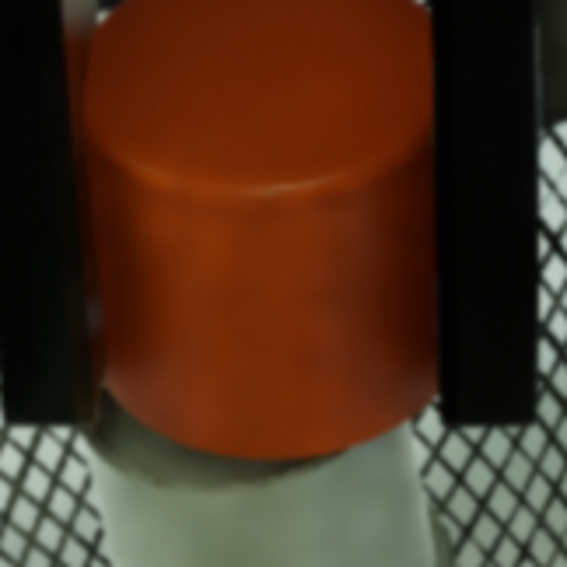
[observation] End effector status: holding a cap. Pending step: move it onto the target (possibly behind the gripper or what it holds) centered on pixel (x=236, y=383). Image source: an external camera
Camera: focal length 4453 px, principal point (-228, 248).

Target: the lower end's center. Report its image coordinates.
(278, 331)
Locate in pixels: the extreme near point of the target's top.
(257, 488)
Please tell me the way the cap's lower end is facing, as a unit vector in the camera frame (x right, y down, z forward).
[0.12, 0.74, 0.66]
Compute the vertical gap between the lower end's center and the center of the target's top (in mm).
2.3
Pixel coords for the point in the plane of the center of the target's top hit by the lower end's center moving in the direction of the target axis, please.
(283, 354)
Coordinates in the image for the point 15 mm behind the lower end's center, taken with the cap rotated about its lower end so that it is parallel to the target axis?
(246, 171)
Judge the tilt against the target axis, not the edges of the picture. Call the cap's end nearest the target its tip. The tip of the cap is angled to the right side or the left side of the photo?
It is angled to the left side.
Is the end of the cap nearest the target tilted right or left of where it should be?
left
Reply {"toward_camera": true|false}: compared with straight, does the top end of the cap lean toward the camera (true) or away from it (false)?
{"toward_camera": true}
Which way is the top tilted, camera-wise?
Toward the camera.
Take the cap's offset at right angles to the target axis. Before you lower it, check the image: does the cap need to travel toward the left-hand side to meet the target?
Yes
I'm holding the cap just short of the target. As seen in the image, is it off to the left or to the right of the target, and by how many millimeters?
To the right, 3.8 mm
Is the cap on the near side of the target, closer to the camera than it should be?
No
